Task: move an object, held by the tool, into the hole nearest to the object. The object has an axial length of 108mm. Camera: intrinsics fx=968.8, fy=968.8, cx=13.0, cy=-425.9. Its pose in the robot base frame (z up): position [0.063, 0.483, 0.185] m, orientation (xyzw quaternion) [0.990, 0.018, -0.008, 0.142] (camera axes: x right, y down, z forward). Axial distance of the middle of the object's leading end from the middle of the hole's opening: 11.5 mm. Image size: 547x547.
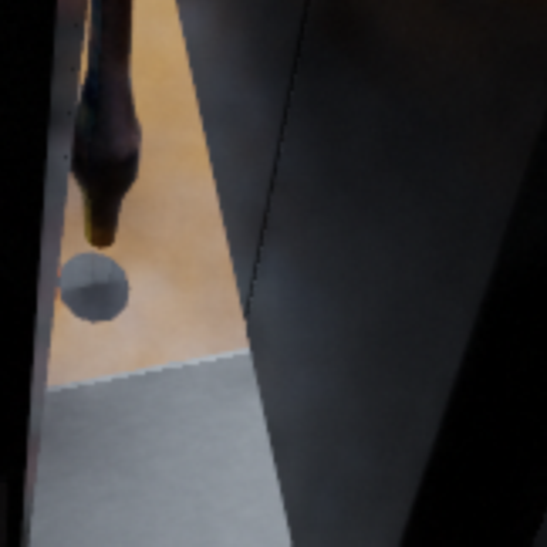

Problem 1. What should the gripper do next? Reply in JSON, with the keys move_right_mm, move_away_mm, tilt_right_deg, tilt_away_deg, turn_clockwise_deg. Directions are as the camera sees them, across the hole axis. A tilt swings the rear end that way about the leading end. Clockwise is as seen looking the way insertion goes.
{"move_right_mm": -0.3, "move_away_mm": 2.2, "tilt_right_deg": 1, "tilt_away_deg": -4, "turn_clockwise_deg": 0}

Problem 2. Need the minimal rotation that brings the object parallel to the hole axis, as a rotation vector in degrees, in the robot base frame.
[5, 0, -1]

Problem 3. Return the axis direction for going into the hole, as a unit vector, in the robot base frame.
[0.00, -1.00, 0.00]

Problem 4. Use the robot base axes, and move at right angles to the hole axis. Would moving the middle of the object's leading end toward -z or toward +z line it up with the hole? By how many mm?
-z, 2.2 mm
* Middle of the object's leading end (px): (100, 235)
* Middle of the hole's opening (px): (93, 286)
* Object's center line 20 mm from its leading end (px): (107, 98)
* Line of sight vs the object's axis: 44°
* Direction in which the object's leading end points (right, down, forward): [-0.03, 0.98, 0.20]
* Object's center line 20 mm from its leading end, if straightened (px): (109, 108)
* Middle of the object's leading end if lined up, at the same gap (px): (98, 219)
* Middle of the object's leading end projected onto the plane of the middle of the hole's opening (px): (94, 302)
